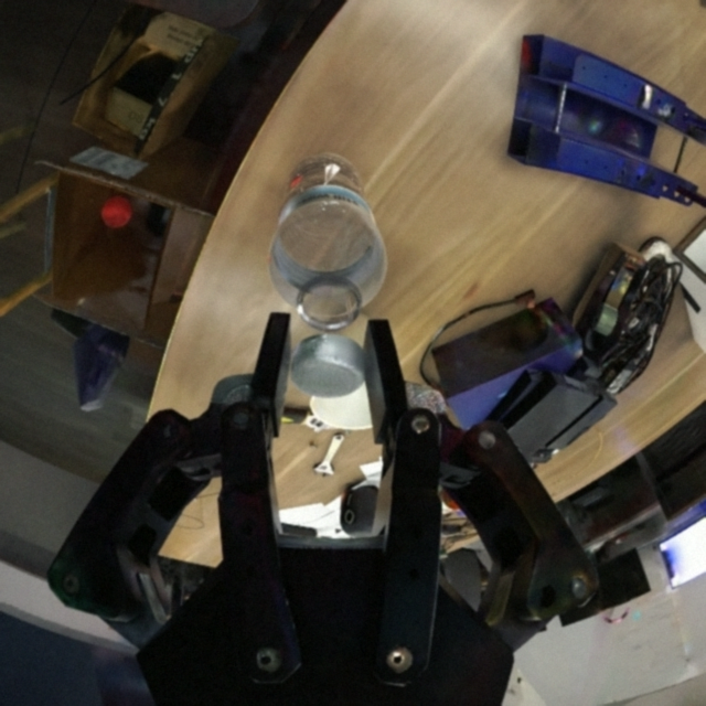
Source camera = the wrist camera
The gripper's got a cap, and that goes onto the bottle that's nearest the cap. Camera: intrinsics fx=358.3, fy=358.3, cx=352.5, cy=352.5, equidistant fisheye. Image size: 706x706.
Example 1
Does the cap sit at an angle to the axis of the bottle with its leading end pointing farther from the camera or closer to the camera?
Closer
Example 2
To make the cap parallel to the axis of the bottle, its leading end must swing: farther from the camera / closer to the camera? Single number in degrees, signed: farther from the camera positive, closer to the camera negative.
11.3
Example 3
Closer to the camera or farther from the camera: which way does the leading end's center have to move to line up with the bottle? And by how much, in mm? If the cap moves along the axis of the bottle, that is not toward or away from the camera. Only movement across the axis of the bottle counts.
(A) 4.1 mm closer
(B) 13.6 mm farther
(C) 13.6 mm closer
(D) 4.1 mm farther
D
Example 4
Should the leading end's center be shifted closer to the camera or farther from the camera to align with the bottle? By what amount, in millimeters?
Farther, 4.1 mm
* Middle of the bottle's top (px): (328, 316)
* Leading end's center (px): (328, 355)
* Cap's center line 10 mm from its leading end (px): (328, 380)
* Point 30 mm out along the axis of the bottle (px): (329, 368)
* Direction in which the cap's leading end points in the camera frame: [-0.04, -0.83, 0.56]
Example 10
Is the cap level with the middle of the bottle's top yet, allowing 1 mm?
No
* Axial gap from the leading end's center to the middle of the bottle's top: 27.7 mm
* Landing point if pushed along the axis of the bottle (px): (327, 309)
